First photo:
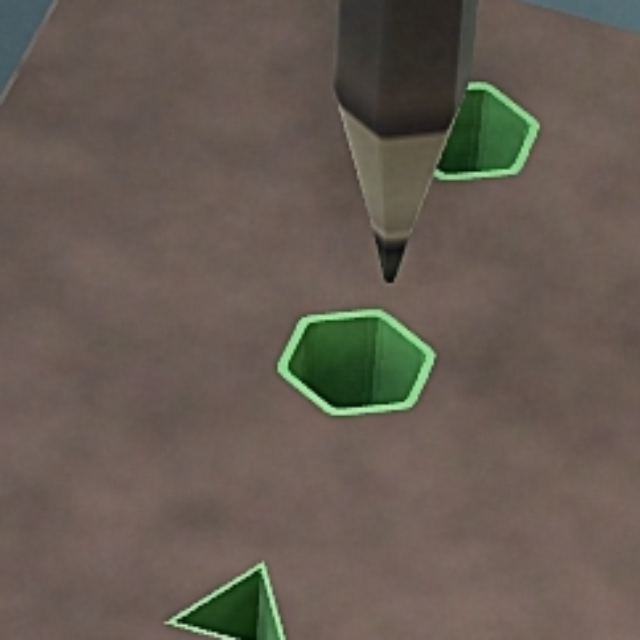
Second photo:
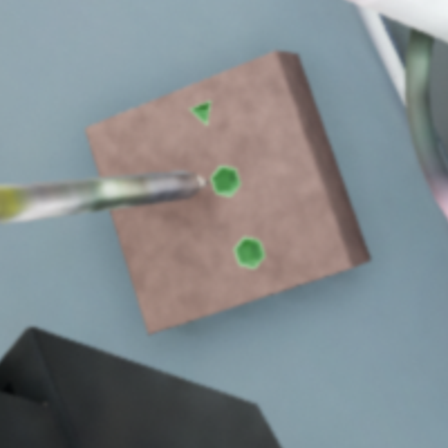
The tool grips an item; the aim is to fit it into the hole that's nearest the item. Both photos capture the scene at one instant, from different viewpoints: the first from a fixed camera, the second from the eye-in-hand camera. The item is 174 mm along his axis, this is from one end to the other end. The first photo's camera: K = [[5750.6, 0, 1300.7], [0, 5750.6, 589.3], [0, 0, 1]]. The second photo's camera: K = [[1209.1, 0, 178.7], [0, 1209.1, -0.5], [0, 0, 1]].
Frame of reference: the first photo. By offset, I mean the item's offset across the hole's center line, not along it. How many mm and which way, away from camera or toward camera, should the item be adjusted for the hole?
1.1 mm away from the camera.
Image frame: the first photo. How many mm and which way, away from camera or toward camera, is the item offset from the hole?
1.1 mm toward the camera.
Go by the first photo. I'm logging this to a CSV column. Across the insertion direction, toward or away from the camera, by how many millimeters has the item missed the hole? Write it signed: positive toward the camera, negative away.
1.1
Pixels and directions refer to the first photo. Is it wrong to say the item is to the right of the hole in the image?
No
